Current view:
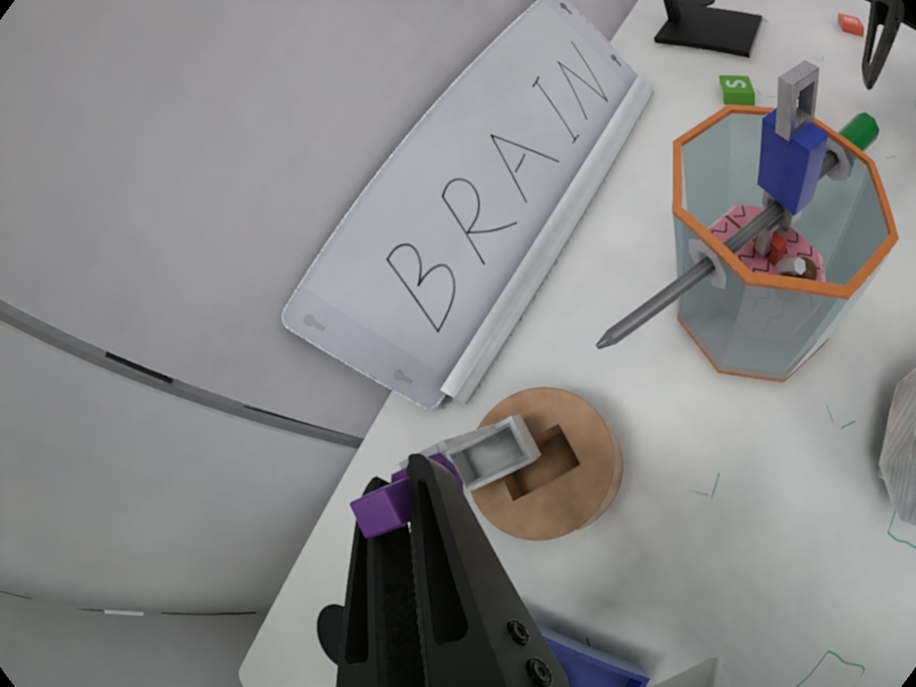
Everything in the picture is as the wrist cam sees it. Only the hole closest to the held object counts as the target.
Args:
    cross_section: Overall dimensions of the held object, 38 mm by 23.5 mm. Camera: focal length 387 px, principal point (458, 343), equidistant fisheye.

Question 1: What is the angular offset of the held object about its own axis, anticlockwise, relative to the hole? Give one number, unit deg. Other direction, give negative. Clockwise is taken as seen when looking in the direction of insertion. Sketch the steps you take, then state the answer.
Across its leading end, its midline runs from (486, 430) to (507, 471)
Matched to the hole, that would run from (485, 431) to (509, 470)
So it's rolled about 3° clockwise
Answer: -3

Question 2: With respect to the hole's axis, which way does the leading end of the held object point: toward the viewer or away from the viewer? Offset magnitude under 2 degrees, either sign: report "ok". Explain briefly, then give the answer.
Leading end at (497, 450)
50 mm back along its center line: (458, 472)
If it were straight, that would be at (444, 435)
The difference has a component of 21.4 px toward the viewer
At about 2.23 px/mm, that's 21.4 / 2.23 = 9.6 mm
Its rear end leans asin(9.6 / 50) = 11° that way, so its leading end points away from the viewer
Answer: away

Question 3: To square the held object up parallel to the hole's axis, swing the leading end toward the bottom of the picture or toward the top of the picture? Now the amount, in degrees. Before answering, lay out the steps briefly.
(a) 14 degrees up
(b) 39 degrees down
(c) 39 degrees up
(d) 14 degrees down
Leading end at (497, 450)
50 mm back along its center line: (458, 472)
If it were straight, that would be at (444, 435)
The difference has a component of 30.9 px toward the bottom of the picture
At about 2.58 px/mm, that's 30.9 / 2.58 = 12.0 mm
Its rear end leans asin(12.0 / 50) = 14° that way, so its leading end points toward the top of the picture
Answer: d

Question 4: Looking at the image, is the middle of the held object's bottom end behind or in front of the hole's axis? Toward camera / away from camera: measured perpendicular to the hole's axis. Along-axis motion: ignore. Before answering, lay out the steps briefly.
Leading end at (497, 450), hole at (535, 462)
Gap along the axis ≈ 9.6 mm
Pushed straight in, it lands at (505, 453)
Its miss has a component of 32.4 px away from the viewer
Scale that way ≈ 1.81 px/mm
Offset = 32.4 / 1.81 = 17.9 mm
Answer: behind

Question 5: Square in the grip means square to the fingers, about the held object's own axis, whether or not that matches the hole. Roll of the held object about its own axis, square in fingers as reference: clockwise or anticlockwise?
clockwise
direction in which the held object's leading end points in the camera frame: [0.39, 0.10, 0.92]
